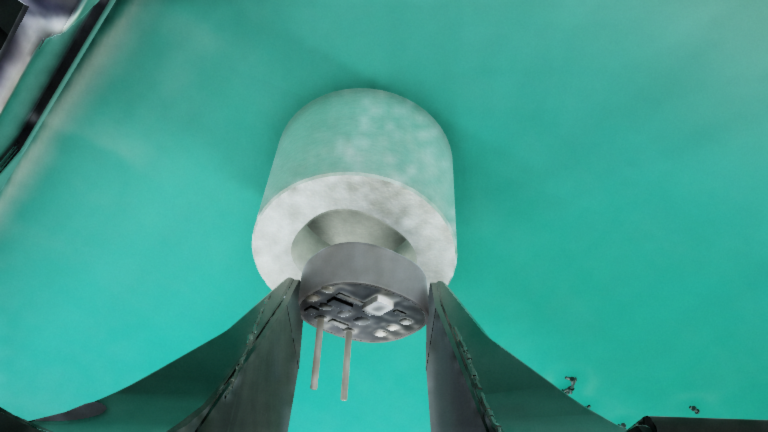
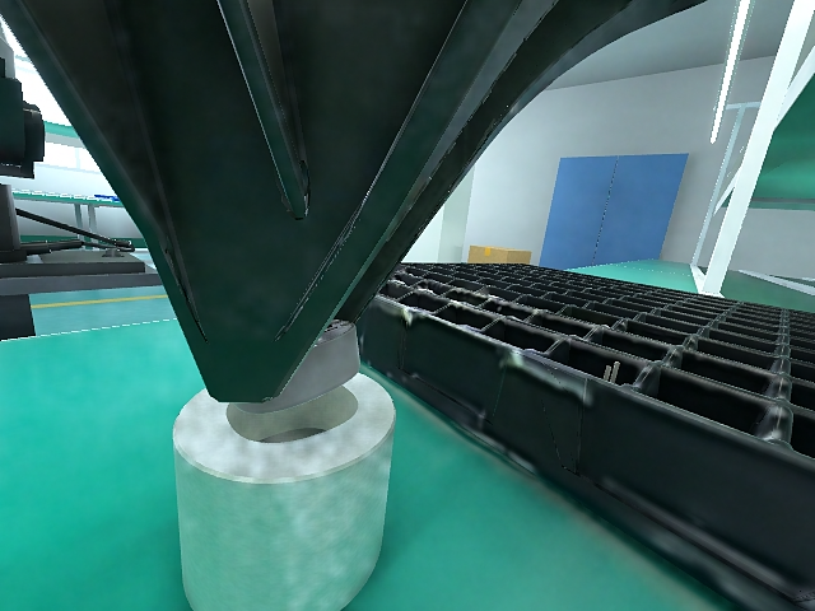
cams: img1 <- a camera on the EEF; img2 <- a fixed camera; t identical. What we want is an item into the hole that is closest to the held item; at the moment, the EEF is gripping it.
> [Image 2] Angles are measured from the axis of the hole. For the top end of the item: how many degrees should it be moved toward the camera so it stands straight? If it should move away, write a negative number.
+7°
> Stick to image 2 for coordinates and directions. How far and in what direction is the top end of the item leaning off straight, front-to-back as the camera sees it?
7° away from the camera
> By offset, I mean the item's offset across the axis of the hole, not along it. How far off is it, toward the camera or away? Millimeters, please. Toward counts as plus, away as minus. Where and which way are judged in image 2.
+4 mm
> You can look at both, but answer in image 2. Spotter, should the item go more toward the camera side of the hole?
No
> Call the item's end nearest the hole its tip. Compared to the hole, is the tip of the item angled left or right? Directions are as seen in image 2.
Right.
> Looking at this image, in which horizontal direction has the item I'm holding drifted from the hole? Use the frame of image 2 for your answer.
To the right.
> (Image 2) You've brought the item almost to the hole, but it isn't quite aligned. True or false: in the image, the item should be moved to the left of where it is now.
True
